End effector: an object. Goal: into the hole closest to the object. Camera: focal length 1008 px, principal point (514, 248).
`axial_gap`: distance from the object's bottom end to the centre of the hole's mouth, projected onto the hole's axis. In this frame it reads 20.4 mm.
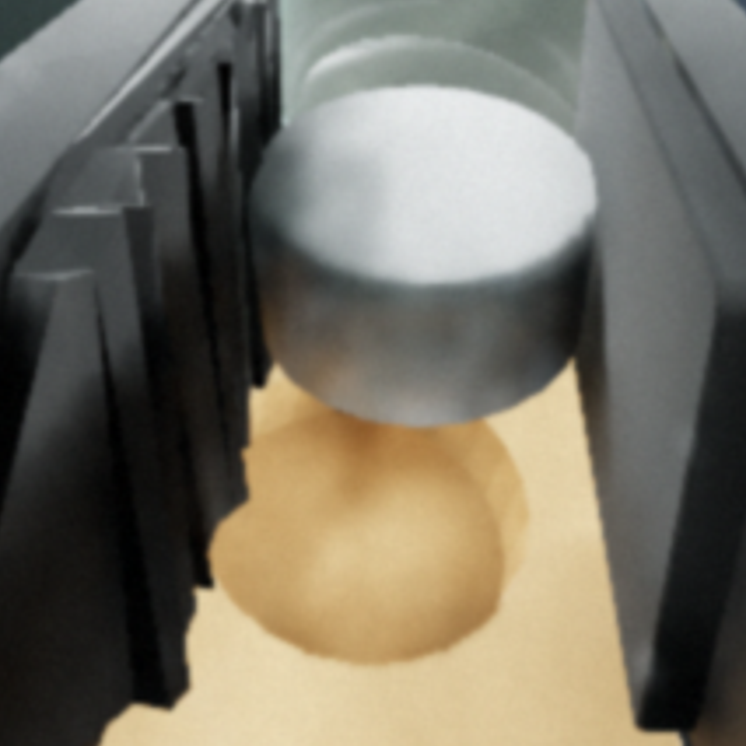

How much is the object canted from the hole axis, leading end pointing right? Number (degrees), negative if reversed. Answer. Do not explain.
13

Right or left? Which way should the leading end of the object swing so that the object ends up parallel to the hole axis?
left

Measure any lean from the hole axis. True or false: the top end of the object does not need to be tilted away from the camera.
True

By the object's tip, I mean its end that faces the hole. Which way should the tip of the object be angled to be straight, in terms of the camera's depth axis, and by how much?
Away from the camera, 4°

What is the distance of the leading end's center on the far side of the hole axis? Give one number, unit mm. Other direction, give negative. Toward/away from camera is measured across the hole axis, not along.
4.2

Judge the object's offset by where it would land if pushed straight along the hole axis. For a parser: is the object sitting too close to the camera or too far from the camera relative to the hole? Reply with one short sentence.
It is too far from the camera.

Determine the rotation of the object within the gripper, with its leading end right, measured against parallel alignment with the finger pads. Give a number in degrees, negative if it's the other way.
0

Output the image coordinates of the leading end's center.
(423, 315)

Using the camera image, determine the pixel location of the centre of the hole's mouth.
(370, 498)

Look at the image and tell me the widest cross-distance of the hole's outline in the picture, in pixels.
338 px

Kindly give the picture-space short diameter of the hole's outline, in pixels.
296 px

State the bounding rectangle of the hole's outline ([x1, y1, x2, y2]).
[195, 365, 530, 664]

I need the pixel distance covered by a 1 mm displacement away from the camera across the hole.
9.8

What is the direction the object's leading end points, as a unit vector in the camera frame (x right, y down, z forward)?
[-0.07, 0.78, 0.62]

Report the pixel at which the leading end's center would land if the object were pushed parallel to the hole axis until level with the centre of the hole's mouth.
(374, 458)

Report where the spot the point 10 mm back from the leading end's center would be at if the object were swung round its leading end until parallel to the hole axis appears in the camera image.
(454, 226)
